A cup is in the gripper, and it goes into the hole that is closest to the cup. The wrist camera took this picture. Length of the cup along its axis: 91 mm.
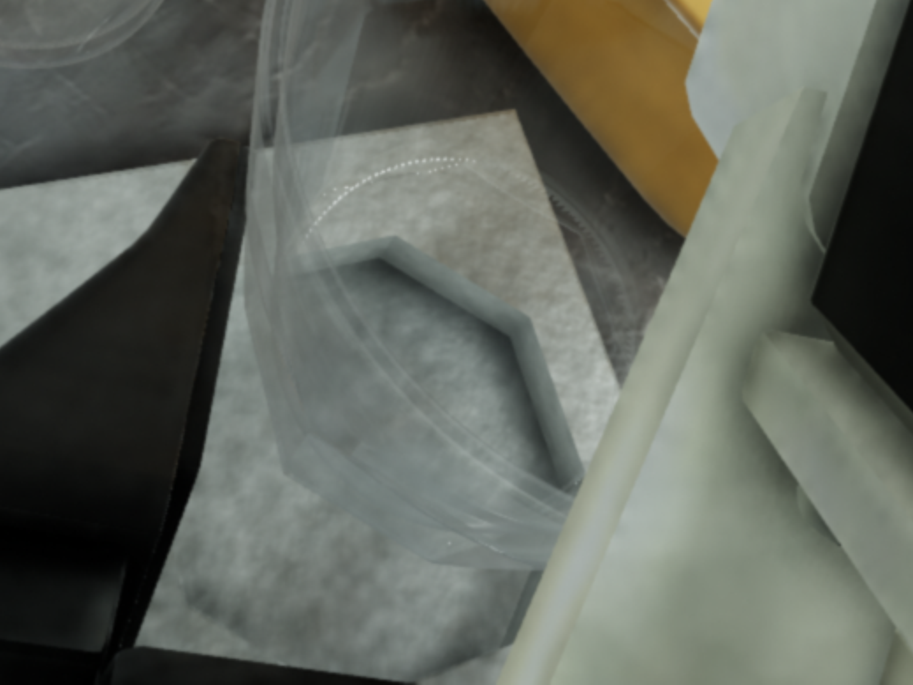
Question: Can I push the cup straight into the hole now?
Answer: Not yet. Swing the cup's back end 2° right and 4° up in the image, pivoting on its leading end. Move the cup 8 mm left and 13 mm down in the image. Then guide it straight in.
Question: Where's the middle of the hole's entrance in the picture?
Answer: (375, 445)
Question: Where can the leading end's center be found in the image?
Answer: (444, 344)
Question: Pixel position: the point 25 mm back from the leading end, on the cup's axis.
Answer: (492, 297)
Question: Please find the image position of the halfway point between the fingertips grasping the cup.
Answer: (507, 244)
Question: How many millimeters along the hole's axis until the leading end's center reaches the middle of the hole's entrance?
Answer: 10 mm
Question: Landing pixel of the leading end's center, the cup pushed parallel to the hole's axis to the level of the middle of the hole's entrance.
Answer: (425, 365)
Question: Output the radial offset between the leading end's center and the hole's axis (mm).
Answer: 15
